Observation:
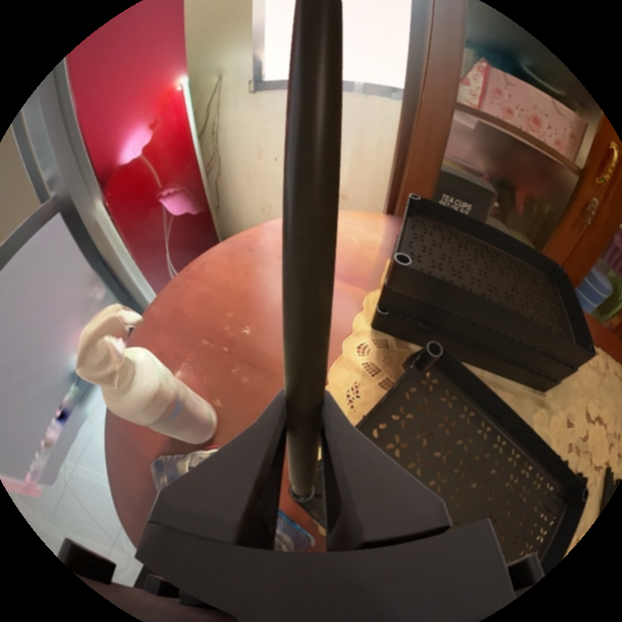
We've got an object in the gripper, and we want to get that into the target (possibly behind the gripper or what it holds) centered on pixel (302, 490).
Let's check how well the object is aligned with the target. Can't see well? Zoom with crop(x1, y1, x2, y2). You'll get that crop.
crop(260, 450, 360, 550)
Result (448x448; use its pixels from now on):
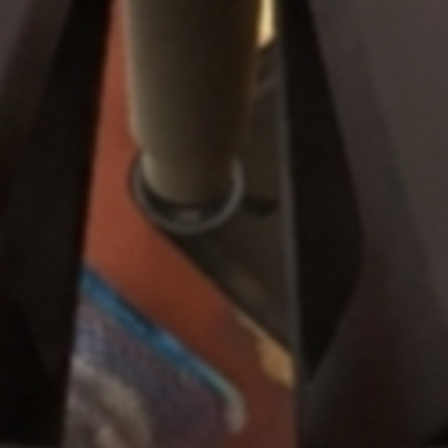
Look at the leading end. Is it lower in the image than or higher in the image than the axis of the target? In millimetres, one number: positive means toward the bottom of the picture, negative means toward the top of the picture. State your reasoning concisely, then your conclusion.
Leading end at x=189, y=168, target at x=187, y=181
Gap along the axis ≈ 6.3 mm
Pushed straight in, it lands at x=189, y=165
Its miss has a component of 16.2 px toward the top of the picture
Scale that way ≈ 5.89 px/mm
Offset = 16.2 / 5.89 = 2.8 mm
So: -2.8
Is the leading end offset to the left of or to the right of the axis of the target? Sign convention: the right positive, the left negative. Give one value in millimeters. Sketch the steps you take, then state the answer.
Leading end at x=189, y=168, target at x=187, y=181
Gap along the axis ≈ 6.3 mm
Pushed straight in, it lands at x=189, y=165
Its miss has a component of 1.7 px to the right
Scale that way ≈ 6.41 px/mm
Offset = 1.7 / 6.41 = 0.3 mm
So: 0.3
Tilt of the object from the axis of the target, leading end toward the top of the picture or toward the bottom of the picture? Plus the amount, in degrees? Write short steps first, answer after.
Leading end at x=189, y=168
30 mm back along its center line: x=191, y=78
If it were straight, that would be at x=190, y=184
The difference has a component of 104.4 px toward the top of the picture
At about 7.26 px/mm, that's 104.4 / 7.26 = 14.4 mm
Its rear end leans asin(14.4 / 30) = 29° that way, so its leading end points toward the bottom of the picture
So: down, 29 degrees
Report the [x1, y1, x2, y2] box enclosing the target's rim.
[142, 140, 231, 222]
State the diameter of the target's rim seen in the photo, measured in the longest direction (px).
90 px
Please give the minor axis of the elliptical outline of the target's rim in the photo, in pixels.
81 px
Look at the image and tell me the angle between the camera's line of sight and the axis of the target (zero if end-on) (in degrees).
5 degrees
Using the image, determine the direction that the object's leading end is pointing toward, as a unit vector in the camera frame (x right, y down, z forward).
[-0.03, 0.91, 0.40]
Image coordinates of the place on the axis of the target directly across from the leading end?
x=187, y=185
